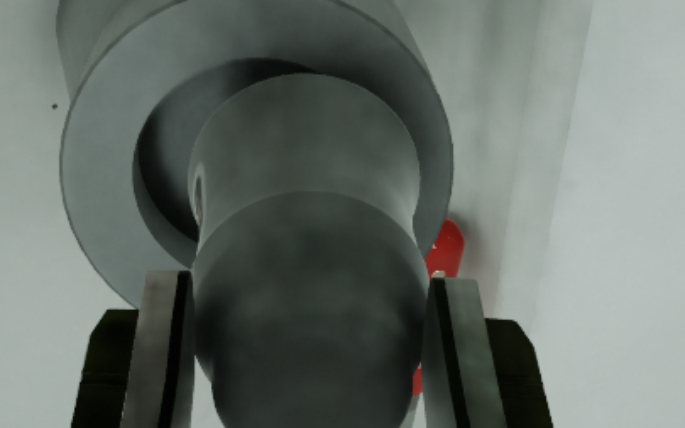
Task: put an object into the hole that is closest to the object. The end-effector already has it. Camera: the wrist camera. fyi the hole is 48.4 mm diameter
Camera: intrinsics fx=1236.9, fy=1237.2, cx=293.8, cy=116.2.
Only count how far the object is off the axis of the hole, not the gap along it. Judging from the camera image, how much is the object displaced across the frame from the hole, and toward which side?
8.8 mm toward the right
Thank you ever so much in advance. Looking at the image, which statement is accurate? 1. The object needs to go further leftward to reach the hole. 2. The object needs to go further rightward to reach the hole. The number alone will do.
1
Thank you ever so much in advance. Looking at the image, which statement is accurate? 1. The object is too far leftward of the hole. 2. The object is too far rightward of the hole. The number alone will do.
2
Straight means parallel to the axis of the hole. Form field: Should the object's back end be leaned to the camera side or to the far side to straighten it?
The back end should be leaned 2° to the camera side.
